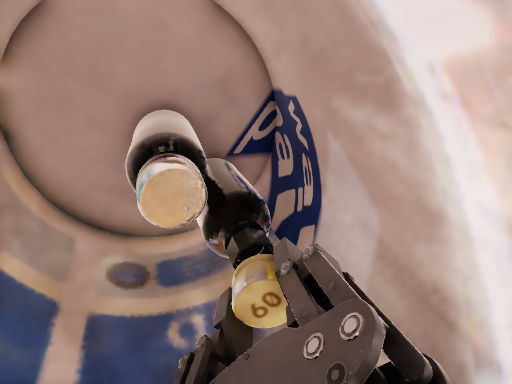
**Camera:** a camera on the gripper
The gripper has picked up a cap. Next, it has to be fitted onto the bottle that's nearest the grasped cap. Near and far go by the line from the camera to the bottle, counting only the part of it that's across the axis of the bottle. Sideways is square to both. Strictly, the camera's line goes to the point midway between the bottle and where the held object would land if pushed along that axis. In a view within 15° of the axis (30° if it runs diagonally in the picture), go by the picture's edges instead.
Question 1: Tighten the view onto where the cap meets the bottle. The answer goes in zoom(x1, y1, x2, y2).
zoom(220, 210, 340, 330)
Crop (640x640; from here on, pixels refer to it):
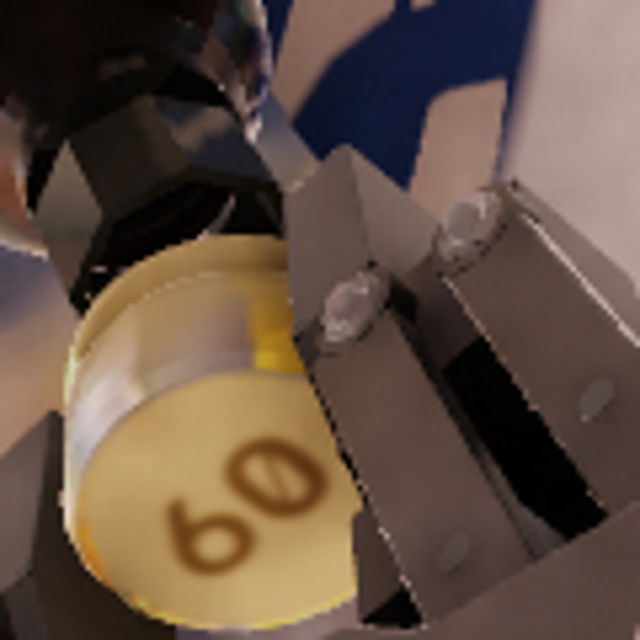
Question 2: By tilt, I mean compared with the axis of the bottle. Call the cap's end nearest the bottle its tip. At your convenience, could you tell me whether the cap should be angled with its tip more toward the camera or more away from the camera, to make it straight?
Toward
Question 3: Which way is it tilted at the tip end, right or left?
right
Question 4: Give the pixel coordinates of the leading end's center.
(236, 369)
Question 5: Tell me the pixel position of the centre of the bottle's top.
(191, 274)
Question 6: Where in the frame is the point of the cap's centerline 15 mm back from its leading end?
(243, 493)
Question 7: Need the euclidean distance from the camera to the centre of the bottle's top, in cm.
16.2 cm
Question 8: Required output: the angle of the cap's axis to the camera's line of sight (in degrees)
37°
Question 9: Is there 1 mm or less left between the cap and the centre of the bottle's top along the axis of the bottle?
No
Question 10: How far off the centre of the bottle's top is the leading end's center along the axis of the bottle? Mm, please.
13.8 mm
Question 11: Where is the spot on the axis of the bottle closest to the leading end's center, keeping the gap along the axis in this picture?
(243, 367)
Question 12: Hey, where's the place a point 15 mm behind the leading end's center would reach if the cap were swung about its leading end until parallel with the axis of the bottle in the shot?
(302, 489)
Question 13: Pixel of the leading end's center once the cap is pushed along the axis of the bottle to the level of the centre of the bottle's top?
(184, 276)
